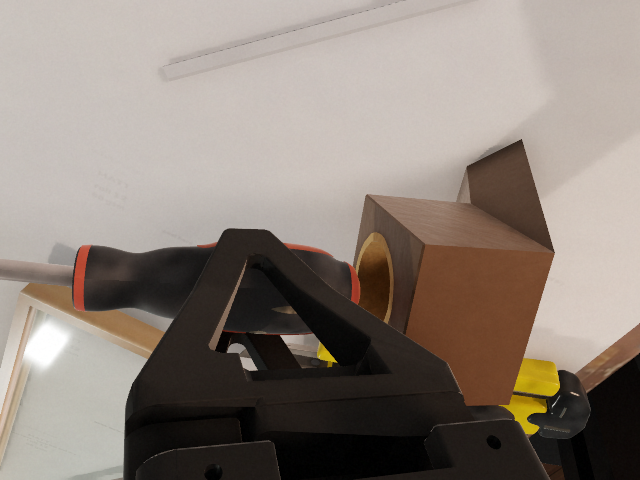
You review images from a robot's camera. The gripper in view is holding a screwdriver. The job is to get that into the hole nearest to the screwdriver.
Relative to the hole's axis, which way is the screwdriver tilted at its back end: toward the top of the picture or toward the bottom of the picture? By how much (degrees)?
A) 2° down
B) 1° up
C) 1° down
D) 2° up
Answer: D

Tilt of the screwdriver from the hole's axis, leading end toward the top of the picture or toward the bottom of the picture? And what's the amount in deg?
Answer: Down, 2°

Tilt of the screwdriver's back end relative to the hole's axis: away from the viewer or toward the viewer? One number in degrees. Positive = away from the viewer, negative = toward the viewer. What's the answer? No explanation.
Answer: 1

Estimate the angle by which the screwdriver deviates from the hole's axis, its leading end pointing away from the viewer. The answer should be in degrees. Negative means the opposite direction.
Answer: -1

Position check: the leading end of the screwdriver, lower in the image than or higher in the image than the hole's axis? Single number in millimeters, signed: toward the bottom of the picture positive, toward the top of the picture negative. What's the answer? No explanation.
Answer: 2

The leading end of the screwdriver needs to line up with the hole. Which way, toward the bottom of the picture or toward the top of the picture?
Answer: Up

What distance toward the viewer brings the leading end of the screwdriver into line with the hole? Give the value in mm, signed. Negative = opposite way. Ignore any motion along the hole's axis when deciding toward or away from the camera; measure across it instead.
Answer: -3
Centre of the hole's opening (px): (371, 287)
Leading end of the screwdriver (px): (357, 293)
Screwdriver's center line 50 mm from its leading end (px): (202, 281)
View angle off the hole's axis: 69°
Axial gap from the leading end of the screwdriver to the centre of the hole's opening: 6 mm
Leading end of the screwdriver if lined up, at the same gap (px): (354, 286)
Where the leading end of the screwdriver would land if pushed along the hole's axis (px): (374, 294)
